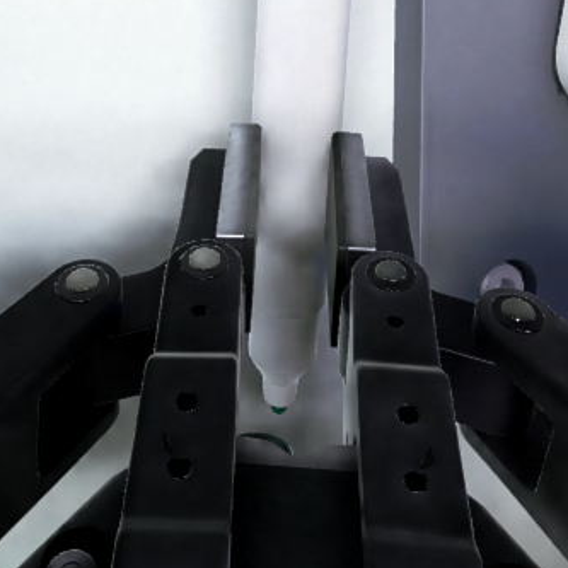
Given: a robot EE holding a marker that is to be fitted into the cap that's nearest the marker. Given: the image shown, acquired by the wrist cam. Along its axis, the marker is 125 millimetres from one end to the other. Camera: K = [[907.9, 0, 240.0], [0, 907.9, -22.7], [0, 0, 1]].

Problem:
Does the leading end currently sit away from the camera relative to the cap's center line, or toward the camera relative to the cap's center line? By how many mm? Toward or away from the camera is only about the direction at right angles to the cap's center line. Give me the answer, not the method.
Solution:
Toward, 0.2 mm
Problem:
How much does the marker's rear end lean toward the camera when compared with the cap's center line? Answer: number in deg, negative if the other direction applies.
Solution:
11
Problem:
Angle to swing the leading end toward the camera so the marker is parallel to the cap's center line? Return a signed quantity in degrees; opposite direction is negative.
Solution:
11
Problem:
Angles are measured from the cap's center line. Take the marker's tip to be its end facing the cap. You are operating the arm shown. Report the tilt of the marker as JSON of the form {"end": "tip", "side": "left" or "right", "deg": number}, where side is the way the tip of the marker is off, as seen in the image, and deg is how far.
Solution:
{"end": "tip", "side": "left", "deg": 4}
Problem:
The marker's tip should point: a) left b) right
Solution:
b
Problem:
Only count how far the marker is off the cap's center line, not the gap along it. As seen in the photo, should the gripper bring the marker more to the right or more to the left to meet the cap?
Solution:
It should bring it more to the left.
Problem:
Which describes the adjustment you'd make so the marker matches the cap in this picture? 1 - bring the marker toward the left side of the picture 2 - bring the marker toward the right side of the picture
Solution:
1
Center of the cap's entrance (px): [255, 453]
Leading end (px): [278, 411]
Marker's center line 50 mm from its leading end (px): [291, 213]
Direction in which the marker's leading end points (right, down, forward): [-0.04, 0.96, 0.27]
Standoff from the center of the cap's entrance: 9.9 mm
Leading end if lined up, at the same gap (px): [254, 411]
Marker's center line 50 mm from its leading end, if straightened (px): [274, 194]
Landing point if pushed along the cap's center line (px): [279, 453]
